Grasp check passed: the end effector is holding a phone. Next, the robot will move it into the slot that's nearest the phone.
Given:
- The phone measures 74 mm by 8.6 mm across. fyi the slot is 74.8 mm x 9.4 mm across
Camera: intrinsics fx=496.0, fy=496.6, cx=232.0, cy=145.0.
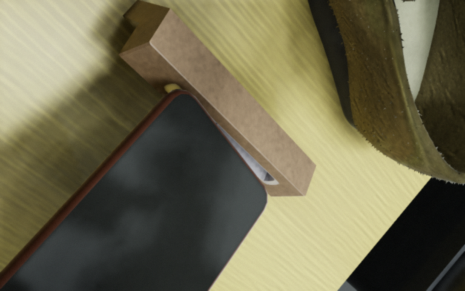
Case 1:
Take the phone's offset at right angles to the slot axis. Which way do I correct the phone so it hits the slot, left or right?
left

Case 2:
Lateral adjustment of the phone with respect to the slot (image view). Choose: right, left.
Left

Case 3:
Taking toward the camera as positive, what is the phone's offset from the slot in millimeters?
13.9 mm

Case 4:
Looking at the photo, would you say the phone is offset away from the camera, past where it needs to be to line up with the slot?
No

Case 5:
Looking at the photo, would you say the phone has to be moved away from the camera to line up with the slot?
Yes

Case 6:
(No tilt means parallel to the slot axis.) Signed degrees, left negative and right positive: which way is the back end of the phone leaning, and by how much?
-11.9°

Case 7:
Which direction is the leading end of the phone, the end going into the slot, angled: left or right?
right
